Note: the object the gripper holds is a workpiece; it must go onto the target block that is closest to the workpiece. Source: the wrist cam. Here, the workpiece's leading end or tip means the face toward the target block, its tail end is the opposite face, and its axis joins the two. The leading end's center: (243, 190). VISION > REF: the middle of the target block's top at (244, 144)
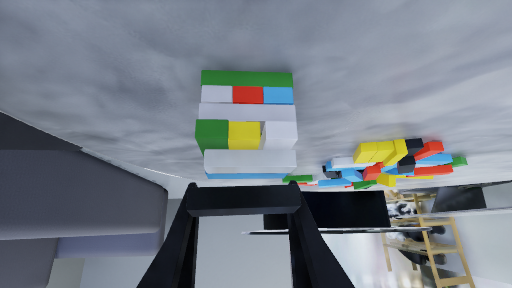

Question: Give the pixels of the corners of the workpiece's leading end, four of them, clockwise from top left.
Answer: (187, 187), (298, 183), (291, 193), (193, 196)
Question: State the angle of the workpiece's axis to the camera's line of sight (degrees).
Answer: 73.3
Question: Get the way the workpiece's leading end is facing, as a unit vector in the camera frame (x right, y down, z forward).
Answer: [-0.05, -0.88, 0.47]
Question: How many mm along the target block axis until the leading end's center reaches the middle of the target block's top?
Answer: 23.7 mm
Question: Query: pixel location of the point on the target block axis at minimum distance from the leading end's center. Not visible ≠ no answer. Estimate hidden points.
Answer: (244, 190)
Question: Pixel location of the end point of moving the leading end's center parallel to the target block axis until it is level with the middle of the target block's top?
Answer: (243, 145)
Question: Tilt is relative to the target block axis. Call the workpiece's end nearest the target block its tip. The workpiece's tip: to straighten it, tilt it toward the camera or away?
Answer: Toward, by 8.3°.
